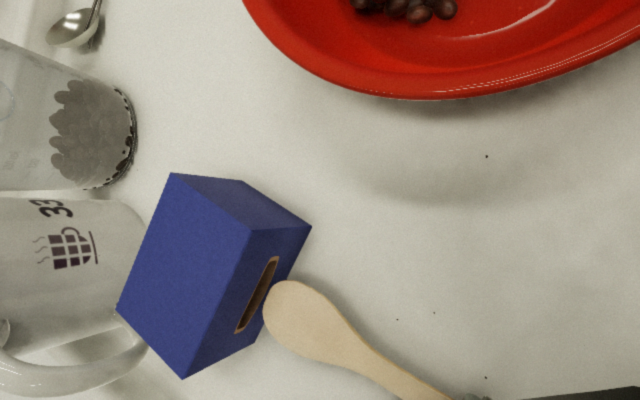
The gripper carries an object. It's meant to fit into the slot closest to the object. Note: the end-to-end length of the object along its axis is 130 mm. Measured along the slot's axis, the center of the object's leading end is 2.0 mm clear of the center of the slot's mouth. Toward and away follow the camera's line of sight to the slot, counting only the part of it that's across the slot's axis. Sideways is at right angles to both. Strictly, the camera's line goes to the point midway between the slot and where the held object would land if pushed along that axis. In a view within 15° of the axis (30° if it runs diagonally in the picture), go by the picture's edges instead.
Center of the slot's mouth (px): (258, 294)
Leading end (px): (267, 296)
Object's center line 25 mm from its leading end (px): (313, 326)
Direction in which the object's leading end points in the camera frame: [-0.84, -0.43, 0.33]
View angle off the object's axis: 71°
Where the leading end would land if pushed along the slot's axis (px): (264, 293)

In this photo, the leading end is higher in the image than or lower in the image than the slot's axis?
Higher

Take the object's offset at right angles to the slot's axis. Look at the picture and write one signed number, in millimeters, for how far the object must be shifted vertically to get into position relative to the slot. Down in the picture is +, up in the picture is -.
+1.8 mm

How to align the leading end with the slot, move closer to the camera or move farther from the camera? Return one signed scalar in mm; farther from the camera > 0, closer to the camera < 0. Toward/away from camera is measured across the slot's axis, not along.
-4.2

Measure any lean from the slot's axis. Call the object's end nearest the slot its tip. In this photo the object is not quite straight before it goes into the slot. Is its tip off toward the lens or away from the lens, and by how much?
Toward the lens, 3°

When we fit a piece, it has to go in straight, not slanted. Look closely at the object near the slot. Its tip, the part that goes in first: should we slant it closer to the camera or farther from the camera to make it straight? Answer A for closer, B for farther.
B

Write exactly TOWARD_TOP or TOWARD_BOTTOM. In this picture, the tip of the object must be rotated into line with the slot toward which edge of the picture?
TOWARD_TOP

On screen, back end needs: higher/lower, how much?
Lower, 5°
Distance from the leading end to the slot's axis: 4.5 mm
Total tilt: 6°
